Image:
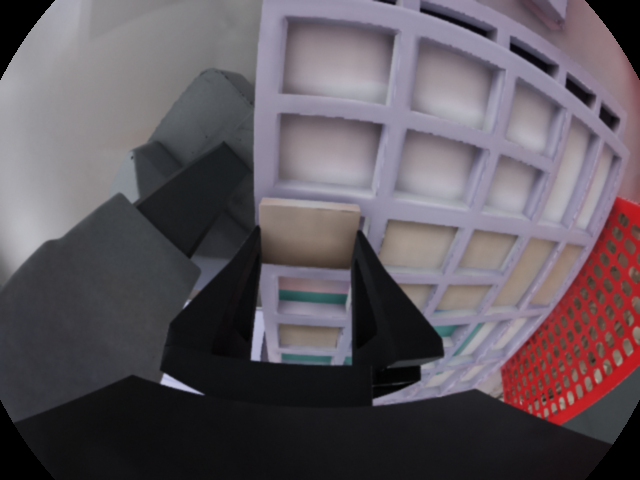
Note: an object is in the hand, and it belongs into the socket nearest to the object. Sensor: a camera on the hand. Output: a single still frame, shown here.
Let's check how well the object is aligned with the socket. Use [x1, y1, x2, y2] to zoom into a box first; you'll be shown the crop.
[210, 100, 430, 320]
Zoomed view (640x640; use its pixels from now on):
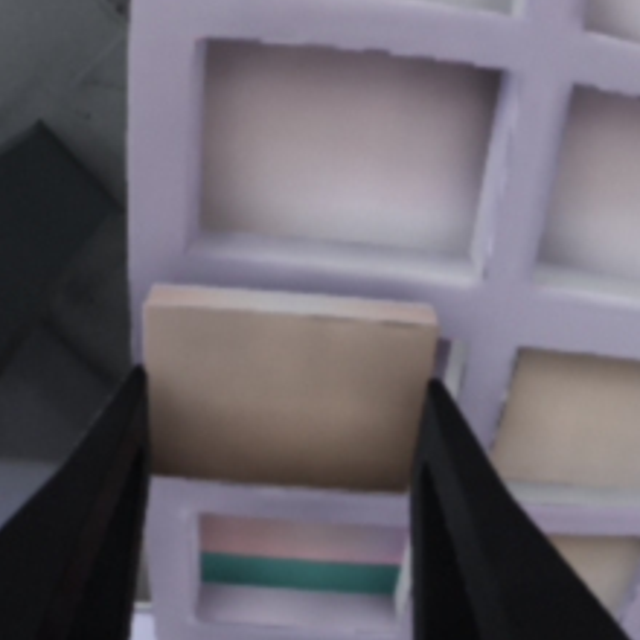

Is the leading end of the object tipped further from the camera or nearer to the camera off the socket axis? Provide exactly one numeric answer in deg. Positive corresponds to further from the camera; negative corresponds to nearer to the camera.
3

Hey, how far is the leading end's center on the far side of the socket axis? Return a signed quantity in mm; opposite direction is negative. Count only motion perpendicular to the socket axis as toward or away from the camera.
-10.7

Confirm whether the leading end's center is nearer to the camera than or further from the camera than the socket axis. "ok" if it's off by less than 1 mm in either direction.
Nearer

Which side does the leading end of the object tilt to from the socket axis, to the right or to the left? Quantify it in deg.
0°

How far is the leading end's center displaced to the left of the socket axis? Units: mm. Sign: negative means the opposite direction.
7.1

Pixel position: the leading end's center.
[286, 380]

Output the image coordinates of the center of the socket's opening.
[319, 415]

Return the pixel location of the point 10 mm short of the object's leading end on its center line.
[284, 406]

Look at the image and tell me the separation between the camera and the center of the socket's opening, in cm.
15.0 cm

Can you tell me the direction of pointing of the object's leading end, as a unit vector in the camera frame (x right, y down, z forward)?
[-0.01, -0.51, 0.86]

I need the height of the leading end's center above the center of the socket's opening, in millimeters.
3.9 mm

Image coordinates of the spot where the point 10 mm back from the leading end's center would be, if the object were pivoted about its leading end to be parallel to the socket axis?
[283, 408]

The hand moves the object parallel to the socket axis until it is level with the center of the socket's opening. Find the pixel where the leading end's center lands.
[287, 370]

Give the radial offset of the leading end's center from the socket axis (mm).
12.8 mm
